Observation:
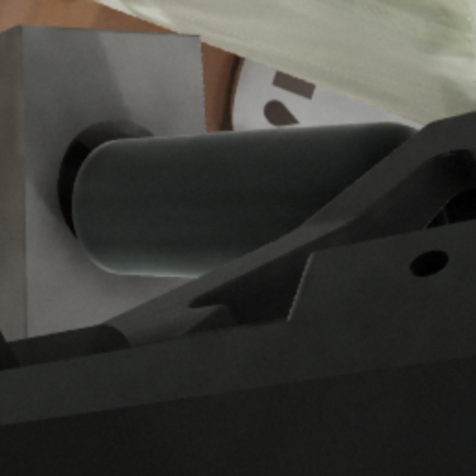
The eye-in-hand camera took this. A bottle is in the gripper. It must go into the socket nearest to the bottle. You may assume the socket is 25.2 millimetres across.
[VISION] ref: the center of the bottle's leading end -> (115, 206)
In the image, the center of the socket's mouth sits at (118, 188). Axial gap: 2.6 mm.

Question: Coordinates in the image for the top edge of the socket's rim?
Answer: (110, 119)
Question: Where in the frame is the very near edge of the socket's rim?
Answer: (57, 195)
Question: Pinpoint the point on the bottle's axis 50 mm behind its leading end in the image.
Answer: (335, 203)
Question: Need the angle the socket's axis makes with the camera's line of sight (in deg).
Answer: 28°
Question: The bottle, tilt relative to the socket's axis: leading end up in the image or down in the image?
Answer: Up
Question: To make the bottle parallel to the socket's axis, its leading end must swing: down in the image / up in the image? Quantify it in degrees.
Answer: Down, 4°
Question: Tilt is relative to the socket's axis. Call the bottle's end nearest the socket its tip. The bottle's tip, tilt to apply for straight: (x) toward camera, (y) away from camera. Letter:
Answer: y
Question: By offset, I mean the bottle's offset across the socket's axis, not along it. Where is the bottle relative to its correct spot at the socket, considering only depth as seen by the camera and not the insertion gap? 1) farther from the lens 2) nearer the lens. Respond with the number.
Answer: 2
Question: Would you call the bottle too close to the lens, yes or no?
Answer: Yes
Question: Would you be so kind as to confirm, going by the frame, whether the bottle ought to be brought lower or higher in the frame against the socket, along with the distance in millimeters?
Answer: Higher, 3.0 mm
